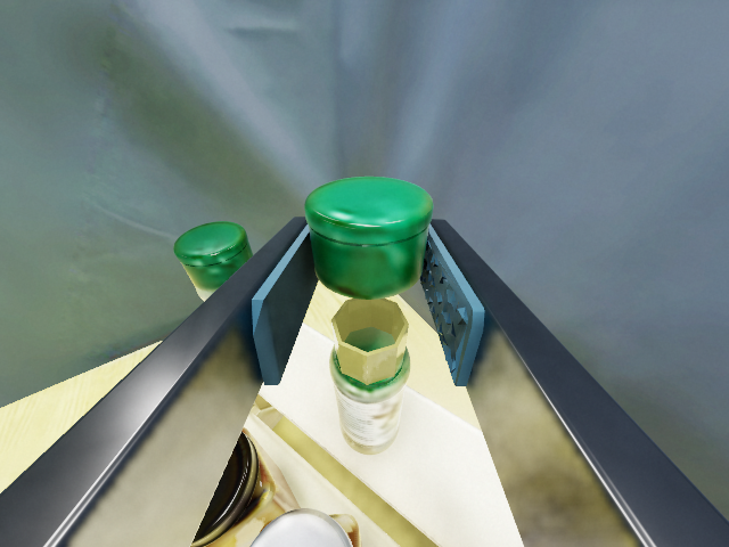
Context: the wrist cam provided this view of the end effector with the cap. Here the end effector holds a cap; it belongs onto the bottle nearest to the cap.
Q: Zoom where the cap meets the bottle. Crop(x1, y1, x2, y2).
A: crop(260, 160, 500, 400)
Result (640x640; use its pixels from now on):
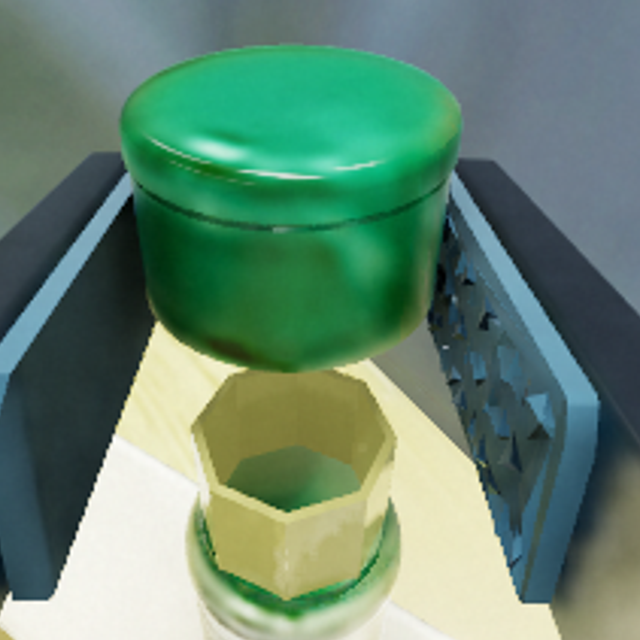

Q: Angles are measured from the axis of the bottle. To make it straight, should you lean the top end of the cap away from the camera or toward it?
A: toward

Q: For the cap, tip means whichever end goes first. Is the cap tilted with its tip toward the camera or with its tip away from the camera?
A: It's tilted 3.7° with its tip toward the camera.

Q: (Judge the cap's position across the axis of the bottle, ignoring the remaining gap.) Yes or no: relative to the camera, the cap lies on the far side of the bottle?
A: Yes

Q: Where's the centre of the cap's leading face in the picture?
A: (289, 279)

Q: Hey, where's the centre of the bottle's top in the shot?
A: (292, 431)

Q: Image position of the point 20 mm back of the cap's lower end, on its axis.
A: (290, 123)

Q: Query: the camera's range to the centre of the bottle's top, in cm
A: 10.3 cm

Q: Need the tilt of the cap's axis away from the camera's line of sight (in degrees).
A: 54.4 deg

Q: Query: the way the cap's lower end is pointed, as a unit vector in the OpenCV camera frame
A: [0.01, 0.79, 0.61]

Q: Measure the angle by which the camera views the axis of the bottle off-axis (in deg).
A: 38.8 deg

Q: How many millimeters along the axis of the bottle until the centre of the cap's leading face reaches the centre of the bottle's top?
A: 24.4 mm

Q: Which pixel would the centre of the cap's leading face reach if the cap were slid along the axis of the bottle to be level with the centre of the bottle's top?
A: (290, 410)

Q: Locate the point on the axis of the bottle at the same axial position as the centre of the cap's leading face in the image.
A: (291, 299)
